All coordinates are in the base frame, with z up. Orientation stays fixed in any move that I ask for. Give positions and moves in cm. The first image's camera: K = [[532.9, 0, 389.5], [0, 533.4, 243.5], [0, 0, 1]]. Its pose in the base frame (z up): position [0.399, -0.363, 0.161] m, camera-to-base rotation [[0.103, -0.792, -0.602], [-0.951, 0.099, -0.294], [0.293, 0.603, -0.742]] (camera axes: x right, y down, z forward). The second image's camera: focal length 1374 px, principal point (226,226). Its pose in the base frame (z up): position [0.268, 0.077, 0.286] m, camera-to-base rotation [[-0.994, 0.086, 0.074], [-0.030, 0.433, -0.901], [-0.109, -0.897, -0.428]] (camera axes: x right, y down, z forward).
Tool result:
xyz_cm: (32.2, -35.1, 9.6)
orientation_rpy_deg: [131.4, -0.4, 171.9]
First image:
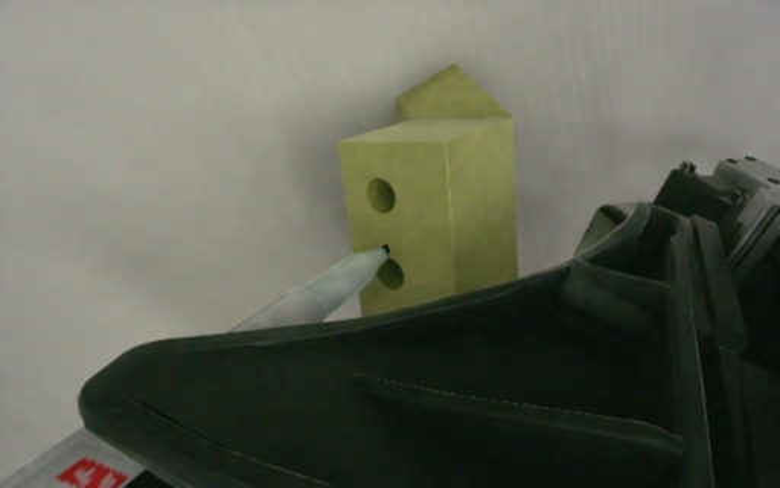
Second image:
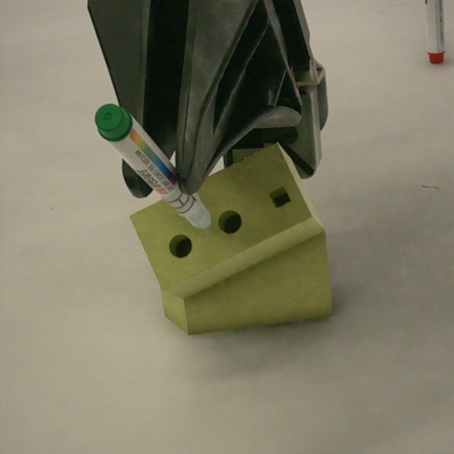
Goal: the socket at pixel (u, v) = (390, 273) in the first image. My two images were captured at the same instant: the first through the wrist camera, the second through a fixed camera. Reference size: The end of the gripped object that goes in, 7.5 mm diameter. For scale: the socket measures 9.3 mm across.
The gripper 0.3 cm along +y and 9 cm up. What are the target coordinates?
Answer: (32.2, -34.8, 18.6)
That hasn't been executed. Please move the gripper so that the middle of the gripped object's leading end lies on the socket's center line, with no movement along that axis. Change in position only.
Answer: (-0.8, 0.0, 0.1)
